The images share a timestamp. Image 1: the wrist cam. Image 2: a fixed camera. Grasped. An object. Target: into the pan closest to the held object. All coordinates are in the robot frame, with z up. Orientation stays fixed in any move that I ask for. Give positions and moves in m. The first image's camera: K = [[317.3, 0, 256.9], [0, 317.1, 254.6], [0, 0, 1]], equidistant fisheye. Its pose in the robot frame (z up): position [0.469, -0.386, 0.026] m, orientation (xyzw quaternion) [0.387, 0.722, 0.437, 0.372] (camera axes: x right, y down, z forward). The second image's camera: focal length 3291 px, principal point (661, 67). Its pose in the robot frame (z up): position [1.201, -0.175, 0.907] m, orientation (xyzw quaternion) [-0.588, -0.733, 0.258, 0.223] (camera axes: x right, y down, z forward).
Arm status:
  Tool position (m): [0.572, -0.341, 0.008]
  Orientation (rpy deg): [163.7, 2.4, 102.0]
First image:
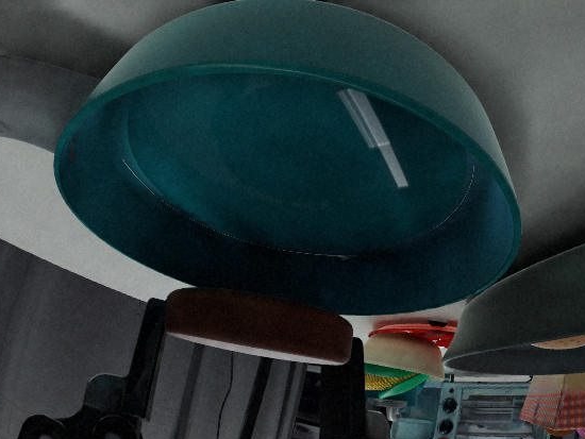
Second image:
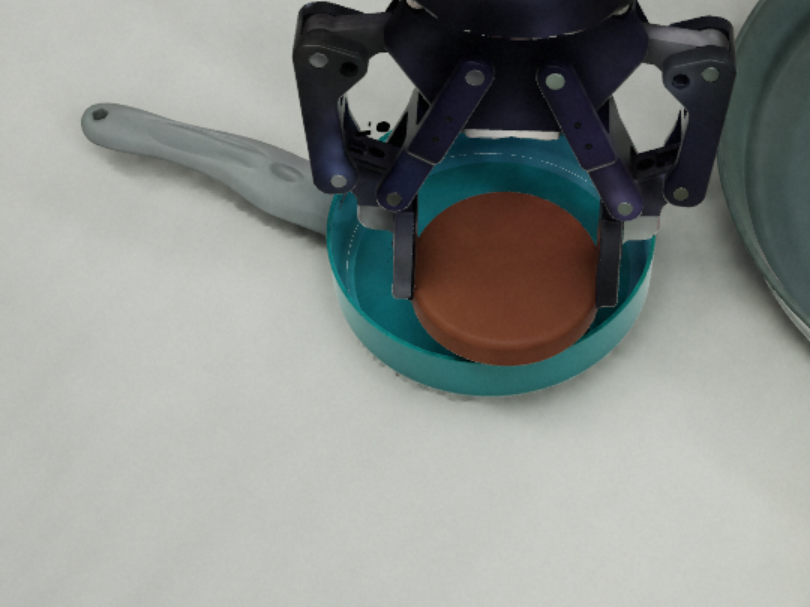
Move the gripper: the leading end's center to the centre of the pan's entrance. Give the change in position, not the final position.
[-0.030, -0.013, -0.008]
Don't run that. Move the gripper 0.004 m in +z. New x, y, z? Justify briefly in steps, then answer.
Now at [0.572, -0.341, 0.008]
Move by [0.000, 0.000, 0.004]
x: 0.572 + 0.000 = 0.572
y: -0.341 + 0.000 = -0.341
z: 0.008 + 0.004 = 0.012
=> [0.572, -0.341, 0.012]
